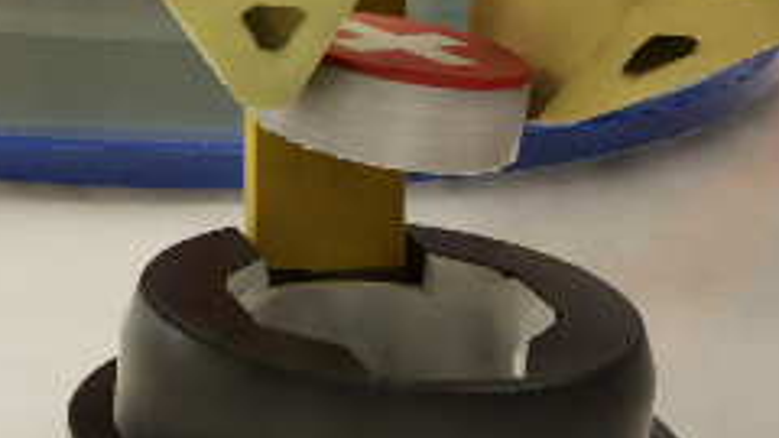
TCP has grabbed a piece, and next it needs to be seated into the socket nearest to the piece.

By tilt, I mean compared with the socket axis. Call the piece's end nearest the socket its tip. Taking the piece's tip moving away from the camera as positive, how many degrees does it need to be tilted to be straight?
3°

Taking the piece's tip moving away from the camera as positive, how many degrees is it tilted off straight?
-3°

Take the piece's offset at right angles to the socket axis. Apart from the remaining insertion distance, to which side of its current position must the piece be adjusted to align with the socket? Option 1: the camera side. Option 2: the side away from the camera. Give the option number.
1

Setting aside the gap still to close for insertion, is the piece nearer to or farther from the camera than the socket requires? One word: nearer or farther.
farther

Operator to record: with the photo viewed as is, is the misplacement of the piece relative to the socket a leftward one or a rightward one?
Leftward

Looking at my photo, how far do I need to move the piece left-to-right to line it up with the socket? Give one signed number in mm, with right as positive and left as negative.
+3 mm

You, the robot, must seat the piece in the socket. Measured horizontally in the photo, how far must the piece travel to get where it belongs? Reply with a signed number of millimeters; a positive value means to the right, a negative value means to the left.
+3 mm

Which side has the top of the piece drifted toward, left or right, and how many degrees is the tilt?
Right, 5°

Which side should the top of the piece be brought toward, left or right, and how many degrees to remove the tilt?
Left, 5°

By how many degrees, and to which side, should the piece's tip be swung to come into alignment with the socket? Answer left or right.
5 degrees, right
